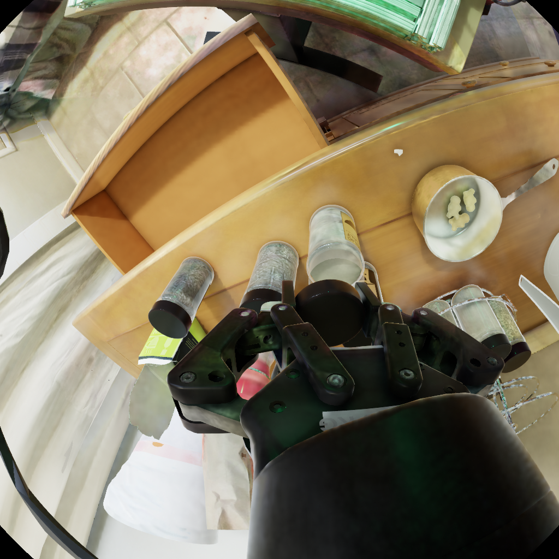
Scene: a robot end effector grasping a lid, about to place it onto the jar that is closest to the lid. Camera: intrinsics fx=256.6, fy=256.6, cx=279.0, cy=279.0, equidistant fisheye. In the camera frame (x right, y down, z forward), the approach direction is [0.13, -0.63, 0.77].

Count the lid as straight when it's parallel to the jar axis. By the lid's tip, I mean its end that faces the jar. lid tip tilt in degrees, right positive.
-8.5
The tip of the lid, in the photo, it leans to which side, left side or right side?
left
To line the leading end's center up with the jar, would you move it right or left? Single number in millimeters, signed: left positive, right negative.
-7
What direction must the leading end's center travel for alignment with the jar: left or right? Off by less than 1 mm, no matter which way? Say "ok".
right
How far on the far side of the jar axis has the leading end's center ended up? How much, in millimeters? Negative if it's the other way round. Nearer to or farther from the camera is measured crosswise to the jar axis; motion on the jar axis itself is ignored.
1
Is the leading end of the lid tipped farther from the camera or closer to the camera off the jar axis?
farther
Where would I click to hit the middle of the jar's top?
(335, 270)
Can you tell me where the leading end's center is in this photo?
(326, 309)
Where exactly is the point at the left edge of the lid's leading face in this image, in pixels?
(291, 313)
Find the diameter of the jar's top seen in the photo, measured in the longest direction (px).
50 px
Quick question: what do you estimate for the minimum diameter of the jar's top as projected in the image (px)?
40 px
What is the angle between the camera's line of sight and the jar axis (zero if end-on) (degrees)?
37.0°
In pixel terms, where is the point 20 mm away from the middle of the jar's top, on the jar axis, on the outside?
(336, 288)
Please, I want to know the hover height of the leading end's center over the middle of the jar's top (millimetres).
38 mm
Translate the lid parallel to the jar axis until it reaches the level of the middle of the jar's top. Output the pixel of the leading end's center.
(326, 271)
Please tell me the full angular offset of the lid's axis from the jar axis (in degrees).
10.2°
